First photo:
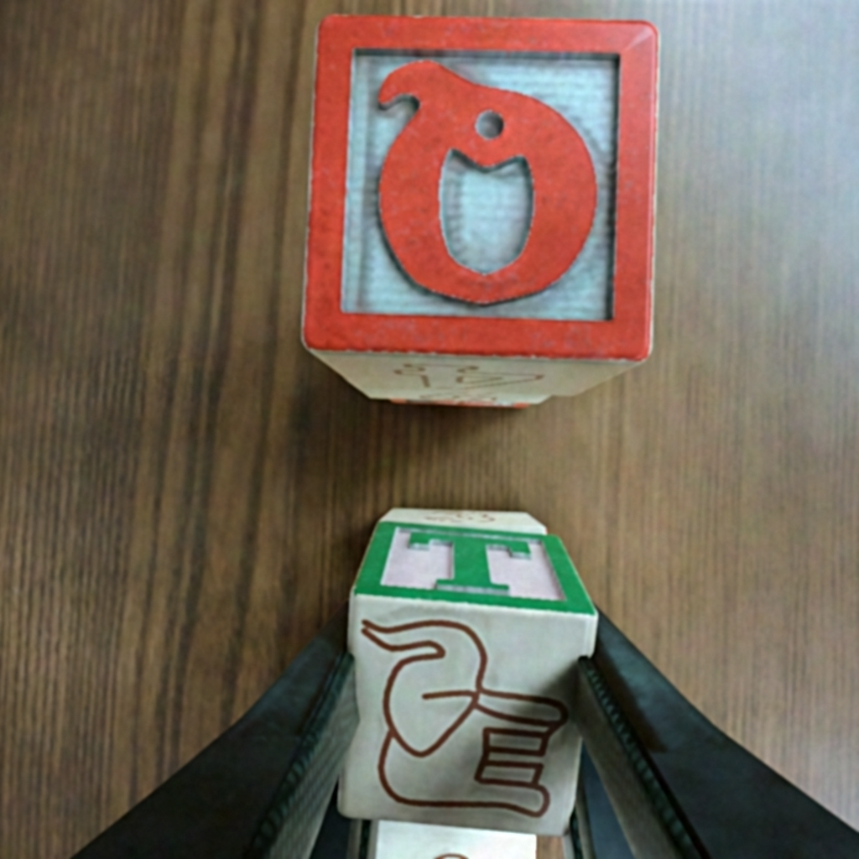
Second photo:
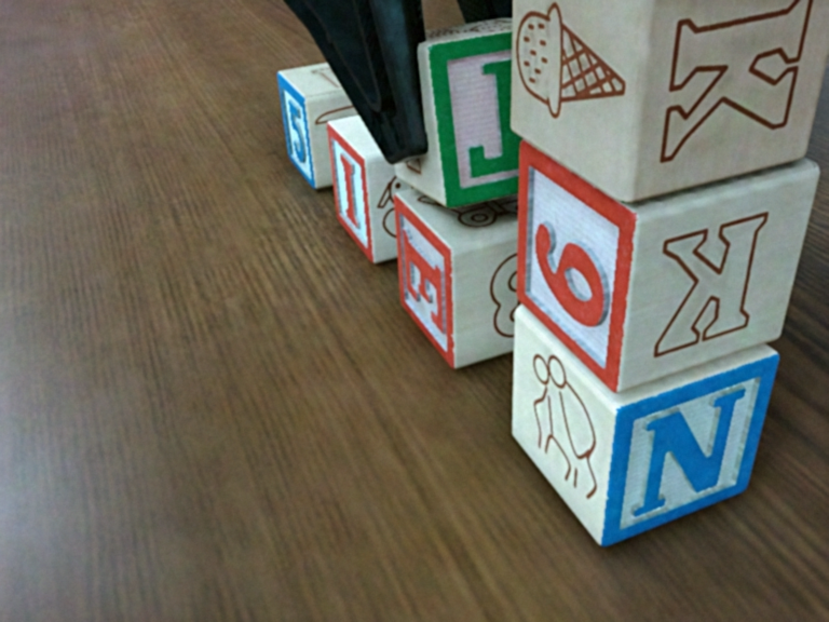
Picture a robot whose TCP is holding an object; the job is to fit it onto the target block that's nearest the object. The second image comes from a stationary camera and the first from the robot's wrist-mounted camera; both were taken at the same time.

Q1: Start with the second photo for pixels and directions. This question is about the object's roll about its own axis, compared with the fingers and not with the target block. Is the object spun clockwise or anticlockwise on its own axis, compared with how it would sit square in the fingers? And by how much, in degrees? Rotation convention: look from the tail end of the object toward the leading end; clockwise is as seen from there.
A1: clockwise, 6°
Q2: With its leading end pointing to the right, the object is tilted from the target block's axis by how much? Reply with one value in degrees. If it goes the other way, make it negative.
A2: 5
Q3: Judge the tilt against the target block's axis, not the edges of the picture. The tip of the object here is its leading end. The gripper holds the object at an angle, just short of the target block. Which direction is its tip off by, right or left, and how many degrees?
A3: Right, 5 degrees
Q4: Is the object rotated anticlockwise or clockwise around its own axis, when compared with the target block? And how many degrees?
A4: clockwise, 3°
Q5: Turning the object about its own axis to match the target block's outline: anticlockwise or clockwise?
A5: anticlockwise
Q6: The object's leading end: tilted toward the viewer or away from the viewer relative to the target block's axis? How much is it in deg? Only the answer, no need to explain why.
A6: toward, 10°
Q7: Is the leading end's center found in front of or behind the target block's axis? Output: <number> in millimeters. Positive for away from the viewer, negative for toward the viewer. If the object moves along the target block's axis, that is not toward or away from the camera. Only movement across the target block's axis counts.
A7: -0.8
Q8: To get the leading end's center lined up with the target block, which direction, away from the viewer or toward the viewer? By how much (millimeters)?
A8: away, 0.8 mm
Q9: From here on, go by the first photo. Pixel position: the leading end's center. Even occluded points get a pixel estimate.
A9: (460, 613)
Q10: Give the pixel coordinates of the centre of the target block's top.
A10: (459, 610)
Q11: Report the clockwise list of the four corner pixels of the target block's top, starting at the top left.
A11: (374, 521), (548, 527), (544, 701), (368, 693)
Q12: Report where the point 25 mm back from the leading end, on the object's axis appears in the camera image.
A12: (462, 698)
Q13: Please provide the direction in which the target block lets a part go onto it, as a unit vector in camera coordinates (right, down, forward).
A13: [0.03, 0.04, 1.00]
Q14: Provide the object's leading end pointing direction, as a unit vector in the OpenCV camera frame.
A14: [0.03, -0.16, 0.99]
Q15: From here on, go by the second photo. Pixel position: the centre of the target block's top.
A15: (484, 202)
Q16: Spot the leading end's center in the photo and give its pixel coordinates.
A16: (485, 180)
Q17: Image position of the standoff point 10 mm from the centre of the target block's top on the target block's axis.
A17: (484, 157)
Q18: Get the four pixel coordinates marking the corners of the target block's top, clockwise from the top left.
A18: (391, 190), (513, 162), (585, 214), (449, 249)
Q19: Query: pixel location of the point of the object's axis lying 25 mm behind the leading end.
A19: (473, 54)
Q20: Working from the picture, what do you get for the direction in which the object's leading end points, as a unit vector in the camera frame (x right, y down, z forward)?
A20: [0.13, 0.91, 0.39]
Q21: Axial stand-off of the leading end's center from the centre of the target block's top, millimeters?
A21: 5.4 mm
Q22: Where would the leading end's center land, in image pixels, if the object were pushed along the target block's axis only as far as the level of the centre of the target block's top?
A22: (485, 203)
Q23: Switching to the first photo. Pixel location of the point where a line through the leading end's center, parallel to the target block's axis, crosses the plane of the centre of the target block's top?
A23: (459, 605)
